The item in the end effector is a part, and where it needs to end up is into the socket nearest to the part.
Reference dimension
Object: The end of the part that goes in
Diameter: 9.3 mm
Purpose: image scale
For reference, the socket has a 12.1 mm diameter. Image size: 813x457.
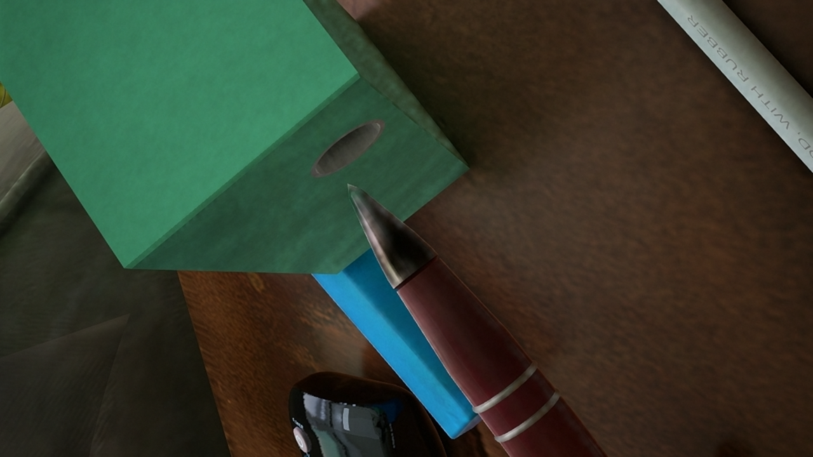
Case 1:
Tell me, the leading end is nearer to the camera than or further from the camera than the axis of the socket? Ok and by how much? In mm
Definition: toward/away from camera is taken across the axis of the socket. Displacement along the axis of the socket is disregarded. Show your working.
Leading end at x=347, y=183, socket at x=348, y=148
Gap along the axis ≈ 5.7 mm
Pushed straight in, it lands at x=325, y=153
Its miss has a component of 9.6 px nearer to the camera
Scale that way ≈ 2.05 px/mm
Offset = 9.6 / 2.05 = 4.7 mm
Final answer: 4.7 mm nearer
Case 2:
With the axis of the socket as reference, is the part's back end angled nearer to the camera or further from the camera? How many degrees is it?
7° further
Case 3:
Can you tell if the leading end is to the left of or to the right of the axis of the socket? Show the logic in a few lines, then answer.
Leading end at x=347, y=183, socket at x=348, y=148
Gap along the axis ≈ 5.7 mm
Pushed straight in, it lands at x=325, y=153
Its miss has a component of 21.3 px to the left
Scale that way ≈ 6.63 px/mm
Offset = 21.3 / 6.63 = 3.2 mm
Final answer: Left
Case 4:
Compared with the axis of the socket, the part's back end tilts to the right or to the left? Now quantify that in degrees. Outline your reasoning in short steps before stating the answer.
Leading end at x=347, y=183
30 mm back along its center line: x=473, y=346
If it were straight, that would be at x=470, y=349
The difference has a component of 3.9 px to the right
At about 7.03 px/mm, that's 3.9 / 7.03 = 0.6 mm
Its back end leans asin(0.6 / 30) = 1° that way, so its leading end points to the left
Final answer: 1° right
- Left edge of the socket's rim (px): x=316, y=172
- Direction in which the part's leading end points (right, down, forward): [-0.61, -0.79, 0.07]
